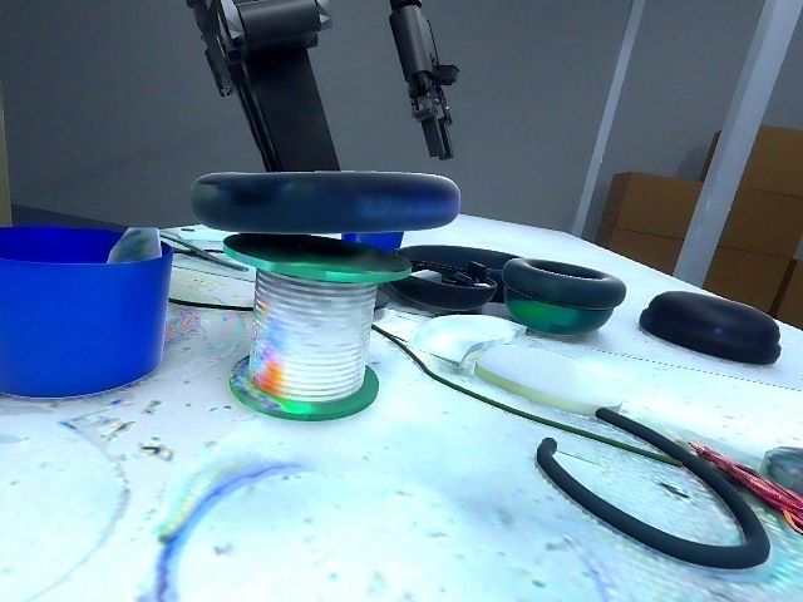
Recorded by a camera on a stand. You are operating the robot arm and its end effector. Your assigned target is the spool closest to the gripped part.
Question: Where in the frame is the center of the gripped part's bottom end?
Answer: [332, 227]
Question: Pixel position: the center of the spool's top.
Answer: [322, 250]
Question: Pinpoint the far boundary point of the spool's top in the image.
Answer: [324, 236]
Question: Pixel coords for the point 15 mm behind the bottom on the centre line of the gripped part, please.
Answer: [330, 188]
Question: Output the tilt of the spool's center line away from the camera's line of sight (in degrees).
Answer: 80
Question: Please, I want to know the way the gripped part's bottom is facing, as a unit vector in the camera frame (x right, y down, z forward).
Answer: [0.00, 0.97, 0.23]
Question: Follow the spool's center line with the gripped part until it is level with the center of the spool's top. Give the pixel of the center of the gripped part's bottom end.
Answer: [329, 251]
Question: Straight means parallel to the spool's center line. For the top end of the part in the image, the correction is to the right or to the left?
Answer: right
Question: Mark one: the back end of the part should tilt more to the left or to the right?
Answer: right
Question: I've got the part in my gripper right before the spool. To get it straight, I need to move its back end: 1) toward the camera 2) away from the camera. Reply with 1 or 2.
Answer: 1
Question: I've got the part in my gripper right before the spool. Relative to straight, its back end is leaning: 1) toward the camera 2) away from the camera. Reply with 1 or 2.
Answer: 2
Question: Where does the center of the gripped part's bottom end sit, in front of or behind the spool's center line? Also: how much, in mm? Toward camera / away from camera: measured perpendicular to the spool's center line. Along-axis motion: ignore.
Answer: Hard to tell from this view: somewhere between 6 mm in front and 6 mm behind. I'd look again from closer, or from another side.
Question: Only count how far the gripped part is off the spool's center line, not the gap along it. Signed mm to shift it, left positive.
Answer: 3 mm
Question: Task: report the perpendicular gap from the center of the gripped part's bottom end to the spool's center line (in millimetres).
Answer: 3
